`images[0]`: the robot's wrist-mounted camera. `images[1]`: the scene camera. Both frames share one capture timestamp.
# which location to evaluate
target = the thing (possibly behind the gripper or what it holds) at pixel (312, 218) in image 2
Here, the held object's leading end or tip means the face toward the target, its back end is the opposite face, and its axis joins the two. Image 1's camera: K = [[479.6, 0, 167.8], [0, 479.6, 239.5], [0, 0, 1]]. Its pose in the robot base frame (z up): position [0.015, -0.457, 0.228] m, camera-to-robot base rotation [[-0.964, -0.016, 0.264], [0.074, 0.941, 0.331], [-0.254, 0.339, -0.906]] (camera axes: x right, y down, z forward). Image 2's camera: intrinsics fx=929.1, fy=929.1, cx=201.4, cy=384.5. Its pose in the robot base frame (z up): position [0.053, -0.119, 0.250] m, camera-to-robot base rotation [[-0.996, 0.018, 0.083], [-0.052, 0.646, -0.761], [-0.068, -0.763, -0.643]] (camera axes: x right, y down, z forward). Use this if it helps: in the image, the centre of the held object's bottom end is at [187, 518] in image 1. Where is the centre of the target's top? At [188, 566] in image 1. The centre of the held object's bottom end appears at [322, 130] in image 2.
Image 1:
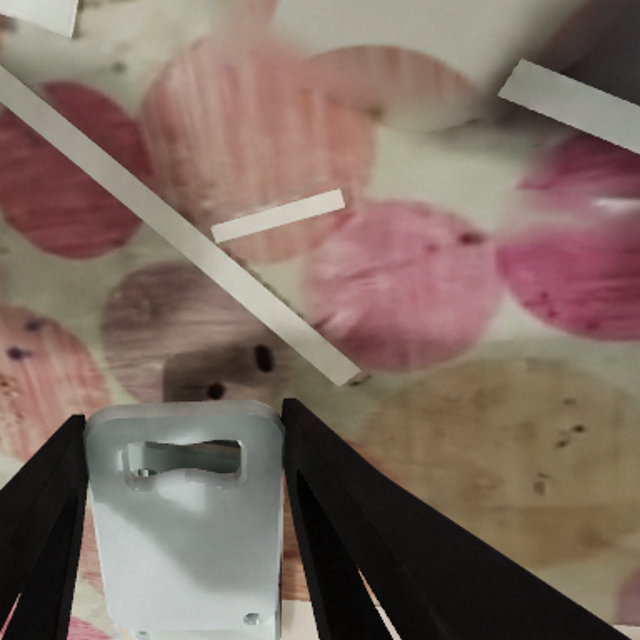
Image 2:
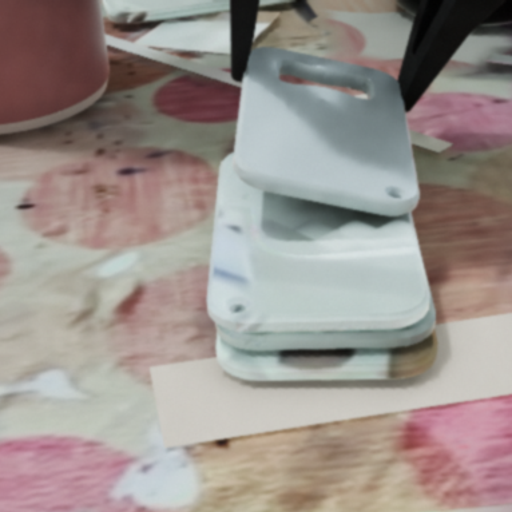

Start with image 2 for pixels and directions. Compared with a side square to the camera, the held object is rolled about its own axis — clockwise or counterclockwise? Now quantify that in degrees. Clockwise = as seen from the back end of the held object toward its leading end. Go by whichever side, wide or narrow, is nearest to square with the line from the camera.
counterclockwise, 8°

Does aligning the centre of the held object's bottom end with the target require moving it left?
yes

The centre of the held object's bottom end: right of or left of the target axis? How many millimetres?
right, 2.3 mm

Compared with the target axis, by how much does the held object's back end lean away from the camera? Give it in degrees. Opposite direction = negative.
-2

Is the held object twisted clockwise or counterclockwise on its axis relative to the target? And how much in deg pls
clockwise, 2°

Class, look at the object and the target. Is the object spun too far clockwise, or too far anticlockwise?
clockwise

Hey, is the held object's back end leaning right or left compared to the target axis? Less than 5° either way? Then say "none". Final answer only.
right

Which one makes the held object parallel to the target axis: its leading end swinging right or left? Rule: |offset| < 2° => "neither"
right

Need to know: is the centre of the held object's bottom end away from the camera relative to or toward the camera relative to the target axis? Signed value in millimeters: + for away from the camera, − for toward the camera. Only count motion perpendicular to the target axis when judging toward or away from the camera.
+29.9
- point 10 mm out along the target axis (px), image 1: [180, 601]
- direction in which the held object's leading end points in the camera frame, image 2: [-0.18, 0.72, 0.67]
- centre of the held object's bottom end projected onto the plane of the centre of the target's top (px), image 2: [321, 162]
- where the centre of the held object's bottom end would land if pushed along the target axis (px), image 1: [194, 489]

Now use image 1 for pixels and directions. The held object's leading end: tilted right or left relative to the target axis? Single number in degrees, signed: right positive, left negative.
-14

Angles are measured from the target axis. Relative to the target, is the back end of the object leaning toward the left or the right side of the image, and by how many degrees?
Toward the right side, 14 degrees
